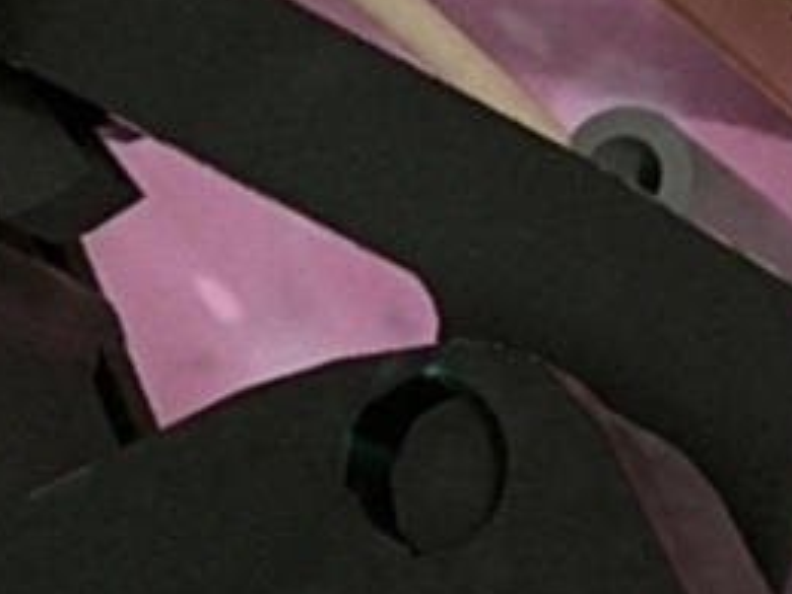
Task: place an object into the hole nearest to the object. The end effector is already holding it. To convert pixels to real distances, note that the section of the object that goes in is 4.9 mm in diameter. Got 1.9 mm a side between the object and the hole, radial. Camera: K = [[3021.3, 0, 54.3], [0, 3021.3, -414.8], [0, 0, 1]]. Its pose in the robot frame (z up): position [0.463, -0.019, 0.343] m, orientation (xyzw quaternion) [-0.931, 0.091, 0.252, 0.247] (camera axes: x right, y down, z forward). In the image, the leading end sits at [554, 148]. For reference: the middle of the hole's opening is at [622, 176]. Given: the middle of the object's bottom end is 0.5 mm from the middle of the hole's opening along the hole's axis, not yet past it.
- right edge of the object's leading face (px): [574, 144]
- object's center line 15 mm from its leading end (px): [490, 91]
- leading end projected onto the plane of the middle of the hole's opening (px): [556, 149]
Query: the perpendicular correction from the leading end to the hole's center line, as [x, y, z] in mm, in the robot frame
[6.6, -4.4, 0.0]
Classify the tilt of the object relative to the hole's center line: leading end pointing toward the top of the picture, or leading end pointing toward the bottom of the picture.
down
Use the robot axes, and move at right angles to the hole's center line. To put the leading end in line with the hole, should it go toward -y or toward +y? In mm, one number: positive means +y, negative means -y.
-4.4
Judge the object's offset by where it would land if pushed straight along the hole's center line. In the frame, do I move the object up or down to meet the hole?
down
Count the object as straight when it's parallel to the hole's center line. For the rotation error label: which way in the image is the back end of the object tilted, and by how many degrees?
Left, 2.4°
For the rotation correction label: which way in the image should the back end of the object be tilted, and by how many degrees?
Right, 2.4°
